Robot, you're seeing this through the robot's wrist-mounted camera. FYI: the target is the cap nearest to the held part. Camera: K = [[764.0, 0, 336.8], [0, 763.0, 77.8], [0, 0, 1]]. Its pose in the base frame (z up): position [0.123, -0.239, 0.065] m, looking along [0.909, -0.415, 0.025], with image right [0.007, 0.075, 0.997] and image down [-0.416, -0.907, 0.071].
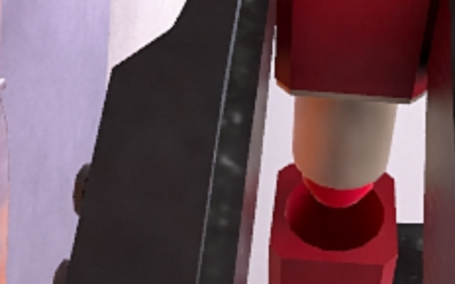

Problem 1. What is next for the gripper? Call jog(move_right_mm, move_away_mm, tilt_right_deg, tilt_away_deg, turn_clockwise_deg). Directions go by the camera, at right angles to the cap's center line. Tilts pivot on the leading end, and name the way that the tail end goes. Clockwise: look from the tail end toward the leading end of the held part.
jog(0.1, -1.9, 0, -1, 0)
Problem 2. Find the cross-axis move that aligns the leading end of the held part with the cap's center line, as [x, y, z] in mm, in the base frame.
[-1.8, -0.5, 0.0]
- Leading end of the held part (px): [336, 193]
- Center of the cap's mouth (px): [334, 210]
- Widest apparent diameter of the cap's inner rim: 99 px
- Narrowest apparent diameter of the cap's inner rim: 76 px
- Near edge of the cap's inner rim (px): [330, 251]
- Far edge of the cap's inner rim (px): [338, 174]
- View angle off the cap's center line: 40°
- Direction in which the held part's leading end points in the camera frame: [-0.07, 0.77, 0.63]
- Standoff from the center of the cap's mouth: 2.4 mm
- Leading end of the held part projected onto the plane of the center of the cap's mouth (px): [335, 202]
